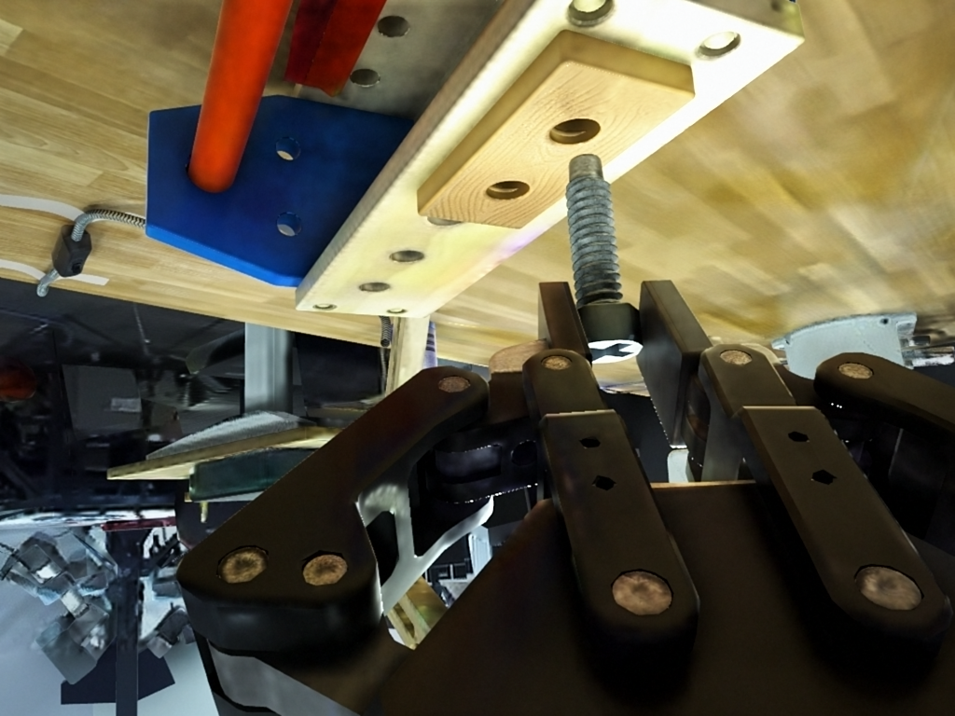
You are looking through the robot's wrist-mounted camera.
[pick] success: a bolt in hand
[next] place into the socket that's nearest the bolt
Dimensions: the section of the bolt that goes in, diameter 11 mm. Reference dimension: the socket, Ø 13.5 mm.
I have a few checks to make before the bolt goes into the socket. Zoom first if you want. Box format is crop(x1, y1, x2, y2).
crop(420, 50, 730, 360)
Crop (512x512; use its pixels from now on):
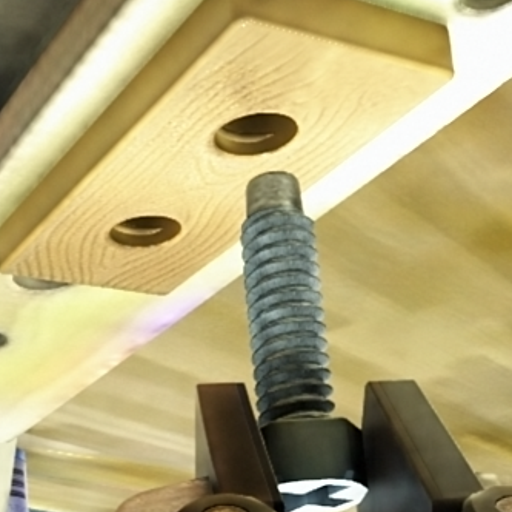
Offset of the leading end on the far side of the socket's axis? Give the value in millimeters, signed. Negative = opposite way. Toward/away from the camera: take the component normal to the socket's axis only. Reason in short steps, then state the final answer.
Leading end at (271, 183), socket at (256, 136)
Gap along the axis ≈ 11.4 mm
Pushed straight in, it lands at (264, 116)
Its miss has a component of 17.9 px closer to the camera
Scale that way ≈ 3.22 px/mm
Offset = 17.9 / 3.22 = 5.6 mm
Answer: -5.6
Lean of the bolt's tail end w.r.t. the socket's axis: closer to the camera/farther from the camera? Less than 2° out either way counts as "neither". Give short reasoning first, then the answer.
If it were straight, the bolt would be seen about 63° from end-on
It's seen about 60° from end-on
Its tail end leans 63 - 60 = 3° closer to the camera, so its leading end points farther from the camera
Answer: Closer
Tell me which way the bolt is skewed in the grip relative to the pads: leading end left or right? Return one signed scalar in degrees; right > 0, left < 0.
-1
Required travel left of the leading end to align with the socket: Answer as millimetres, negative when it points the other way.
1.6
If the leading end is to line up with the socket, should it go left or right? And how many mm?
1.6 mm left
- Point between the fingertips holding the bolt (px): (301, 445)
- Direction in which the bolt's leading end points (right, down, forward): [-0.05, -0.96, 0.27]
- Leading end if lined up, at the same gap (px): (263, 200)
